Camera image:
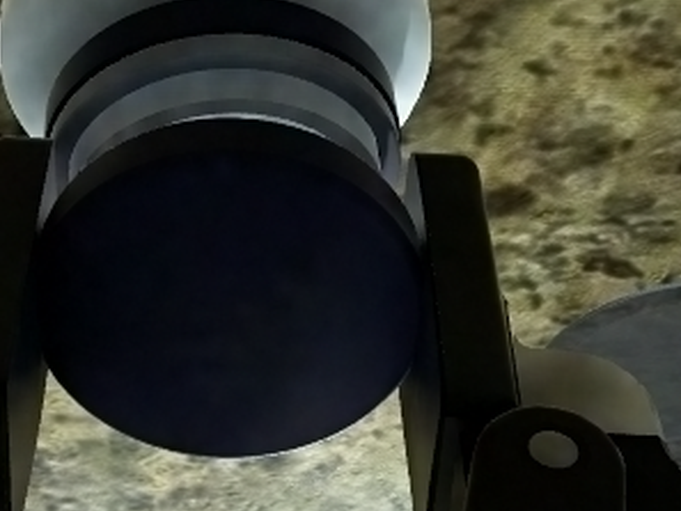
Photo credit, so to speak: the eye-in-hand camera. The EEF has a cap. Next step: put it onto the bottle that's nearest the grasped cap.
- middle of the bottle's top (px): (227, 208)
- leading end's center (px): (229, 276)
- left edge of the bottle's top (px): (67, 219)
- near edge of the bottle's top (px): (219, 98)
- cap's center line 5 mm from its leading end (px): (229, 309)
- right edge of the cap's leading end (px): (423, 270)
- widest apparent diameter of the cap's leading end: 386 px
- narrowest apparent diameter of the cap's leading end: 300 px
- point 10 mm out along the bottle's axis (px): (232, 285)
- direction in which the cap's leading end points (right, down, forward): [0.00, -0.52, 0.86]
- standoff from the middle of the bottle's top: 9 mm
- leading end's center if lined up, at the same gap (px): (232, 280)
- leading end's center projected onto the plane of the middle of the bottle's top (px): (225, 204)

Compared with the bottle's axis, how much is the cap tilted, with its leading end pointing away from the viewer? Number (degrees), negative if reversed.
13

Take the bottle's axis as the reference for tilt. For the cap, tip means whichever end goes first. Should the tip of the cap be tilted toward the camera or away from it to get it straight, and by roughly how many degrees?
Toward the camera, 13°

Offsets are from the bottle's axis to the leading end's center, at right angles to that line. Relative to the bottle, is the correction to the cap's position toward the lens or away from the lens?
Away from the lens
